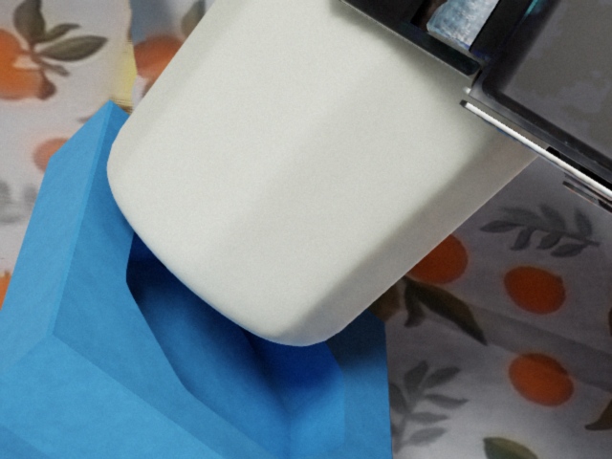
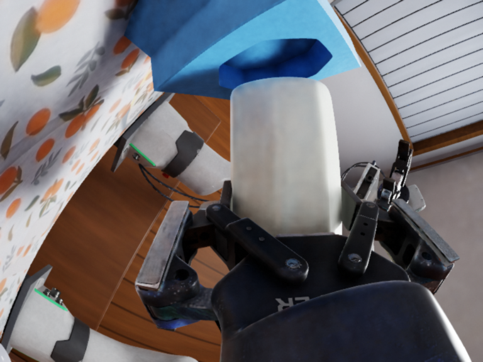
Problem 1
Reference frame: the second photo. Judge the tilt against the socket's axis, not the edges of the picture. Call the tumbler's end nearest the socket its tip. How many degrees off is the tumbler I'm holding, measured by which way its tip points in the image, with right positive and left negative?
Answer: 9°
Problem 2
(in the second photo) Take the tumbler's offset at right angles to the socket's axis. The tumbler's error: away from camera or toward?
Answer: Away from the camera.
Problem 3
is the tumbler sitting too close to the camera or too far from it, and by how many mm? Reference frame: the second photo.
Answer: too far from the camera, 19 mm
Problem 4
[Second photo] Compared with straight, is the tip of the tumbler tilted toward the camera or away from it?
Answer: The tip is tilted 7° toward the camera.
